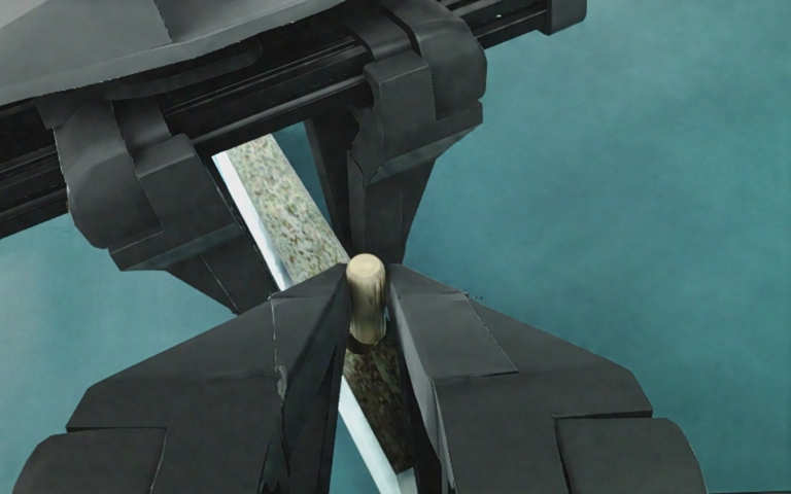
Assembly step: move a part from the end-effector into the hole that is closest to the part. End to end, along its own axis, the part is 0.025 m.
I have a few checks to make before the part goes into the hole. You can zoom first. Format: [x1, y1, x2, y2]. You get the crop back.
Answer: [270, 200, 440, 370]
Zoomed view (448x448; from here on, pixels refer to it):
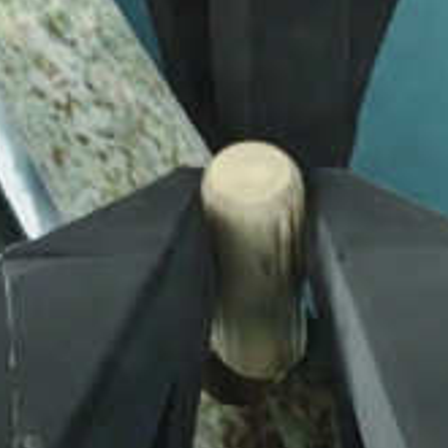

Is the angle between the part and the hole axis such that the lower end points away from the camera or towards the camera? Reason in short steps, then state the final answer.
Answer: If it were straight, the part would be seen about 41° from end-on
It's seen about 35° from end-on
Its top leans 41 - 35 = 6° towards the camera, so its lower end points away from the camera
=> away

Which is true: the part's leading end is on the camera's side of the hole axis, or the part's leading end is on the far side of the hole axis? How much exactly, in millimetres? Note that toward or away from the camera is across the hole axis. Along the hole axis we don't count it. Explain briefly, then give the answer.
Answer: Lower end at (260, 351), hole at (244, 367)
Gap along the axis ≈ 1.4 mm
Pushed straight in, it lands at (263, 361)
Its miss has a component of 1.1 px away from the camera
Scale that way ≈ 8.74 px/mm
Offset = 1.1 / 8.74 = 0.1 mm
=> 0.1 mm to the far side

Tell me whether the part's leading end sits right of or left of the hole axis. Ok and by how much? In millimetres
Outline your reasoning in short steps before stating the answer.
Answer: Lower end at (260, 351), hole at (244, 367)
Gap along the axis ≈ 1.4 mm
Pushed straight in, it lands at (263, 361)
Its miss has a component of 19.7 px right
Scale that way ≈ 11.48 px/mm
Offset = 19.7 / 11.48 = 1.7 mm
=> 1.7 mm right

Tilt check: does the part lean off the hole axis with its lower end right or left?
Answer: left
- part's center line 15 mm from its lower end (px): (255, 245)
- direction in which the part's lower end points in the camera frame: [0.00, 0.66, 0.75]
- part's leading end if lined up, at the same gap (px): (242, 357)
